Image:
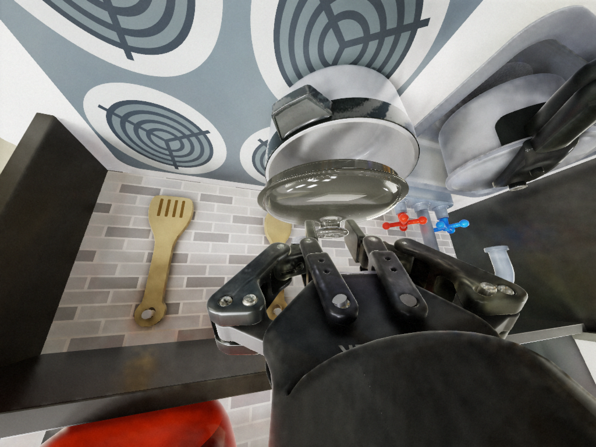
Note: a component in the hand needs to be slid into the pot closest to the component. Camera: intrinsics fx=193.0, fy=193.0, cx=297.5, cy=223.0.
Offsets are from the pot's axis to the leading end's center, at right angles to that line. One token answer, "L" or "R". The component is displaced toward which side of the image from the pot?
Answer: L
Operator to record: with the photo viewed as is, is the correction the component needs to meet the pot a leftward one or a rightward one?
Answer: Rightward
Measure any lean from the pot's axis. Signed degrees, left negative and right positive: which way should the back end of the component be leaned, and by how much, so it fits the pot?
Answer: +1.8°
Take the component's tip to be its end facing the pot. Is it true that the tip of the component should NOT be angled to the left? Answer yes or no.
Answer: no
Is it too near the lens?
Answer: No
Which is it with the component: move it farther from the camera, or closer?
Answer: Move it closer to the camera, 4.6 mm.
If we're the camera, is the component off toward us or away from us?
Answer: away from us
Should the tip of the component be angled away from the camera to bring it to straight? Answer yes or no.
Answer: yes
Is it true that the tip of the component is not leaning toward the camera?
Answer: No
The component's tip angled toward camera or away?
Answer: toward
